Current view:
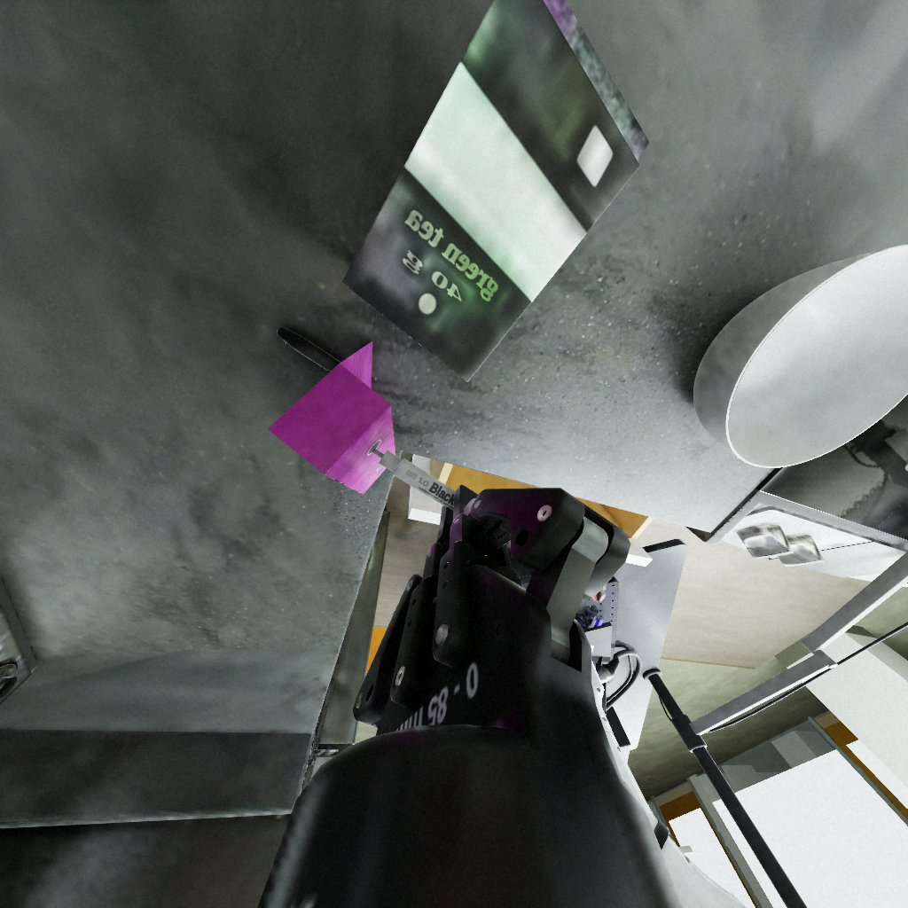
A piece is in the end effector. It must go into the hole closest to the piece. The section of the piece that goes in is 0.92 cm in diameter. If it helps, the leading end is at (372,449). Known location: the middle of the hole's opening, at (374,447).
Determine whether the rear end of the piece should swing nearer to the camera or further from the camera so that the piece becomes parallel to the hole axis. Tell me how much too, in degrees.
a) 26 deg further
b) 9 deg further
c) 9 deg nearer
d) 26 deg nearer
c

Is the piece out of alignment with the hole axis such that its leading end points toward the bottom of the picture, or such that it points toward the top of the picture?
down

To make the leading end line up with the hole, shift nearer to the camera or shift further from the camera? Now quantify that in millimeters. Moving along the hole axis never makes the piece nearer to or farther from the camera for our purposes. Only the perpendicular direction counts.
Hard to tell from this view: somewhere between 5 mm further and 17 mm further. A closer look or another angle would help.

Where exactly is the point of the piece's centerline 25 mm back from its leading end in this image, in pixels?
(408,472)

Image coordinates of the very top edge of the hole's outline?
(380,440)

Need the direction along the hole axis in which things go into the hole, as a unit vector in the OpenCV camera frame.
[-0.78, -0.63, -0.01]

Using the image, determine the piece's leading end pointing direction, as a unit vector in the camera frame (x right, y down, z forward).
[-0.82, -0.55, -0.19]

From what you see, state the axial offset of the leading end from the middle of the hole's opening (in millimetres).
2

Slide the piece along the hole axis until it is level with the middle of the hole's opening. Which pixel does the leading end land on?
(370,447)

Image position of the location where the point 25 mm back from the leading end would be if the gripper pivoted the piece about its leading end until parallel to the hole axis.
(405,476)

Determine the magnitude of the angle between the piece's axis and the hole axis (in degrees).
11
